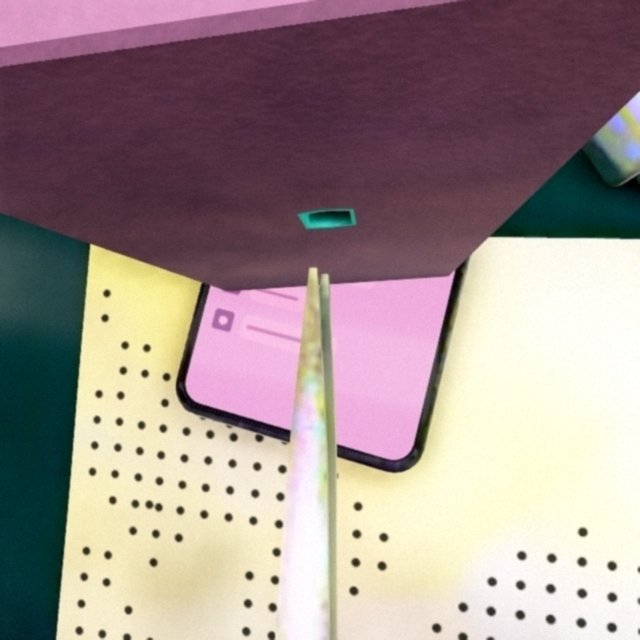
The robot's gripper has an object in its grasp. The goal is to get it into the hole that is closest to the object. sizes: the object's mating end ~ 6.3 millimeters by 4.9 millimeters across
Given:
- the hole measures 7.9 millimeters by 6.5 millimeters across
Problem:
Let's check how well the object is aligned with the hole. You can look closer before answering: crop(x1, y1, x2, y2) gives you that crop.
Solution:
crop(170, 170, 460, 460)
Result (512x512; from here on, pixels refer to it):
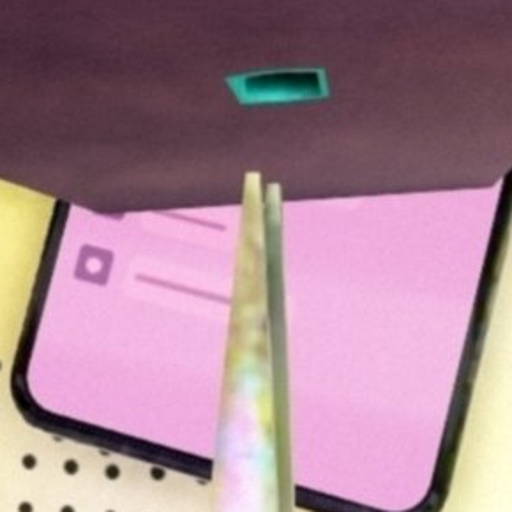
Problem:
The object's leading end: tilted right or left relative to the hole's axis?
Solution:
Right
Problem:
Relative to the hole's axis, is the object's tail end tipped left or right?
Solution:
Left
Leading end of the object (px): [264, 177]
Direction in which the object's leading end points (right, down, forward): [0.04, -1.00, 0.07]
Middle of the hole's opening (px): [279, 87]
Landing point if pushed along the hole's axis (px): [261, 118]
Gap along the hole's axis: 5.6 mm
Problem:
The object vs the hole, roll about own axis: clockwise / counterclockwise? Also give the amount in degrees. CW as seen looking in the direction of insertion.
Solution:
Counterclockwise, 13°
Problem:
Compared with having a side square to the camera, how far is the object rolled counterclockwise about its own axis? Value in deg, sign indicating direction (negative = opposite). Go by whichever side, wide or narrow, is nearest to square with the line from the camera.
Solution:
+21
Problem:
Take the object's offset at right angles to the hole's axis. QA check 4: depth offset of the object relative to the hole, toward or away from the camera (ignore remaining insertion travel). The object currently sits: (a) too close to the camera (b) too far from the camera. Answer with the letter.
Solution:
b
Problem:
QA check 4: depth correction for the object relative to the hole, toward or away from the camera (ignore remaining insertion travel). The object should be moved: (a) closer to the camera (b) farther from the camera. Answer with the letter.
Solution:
a
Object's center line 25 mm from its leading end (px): [253, 450]
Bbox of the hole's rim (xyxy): [233, 71, 322, 101]
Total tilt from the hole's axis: 5°
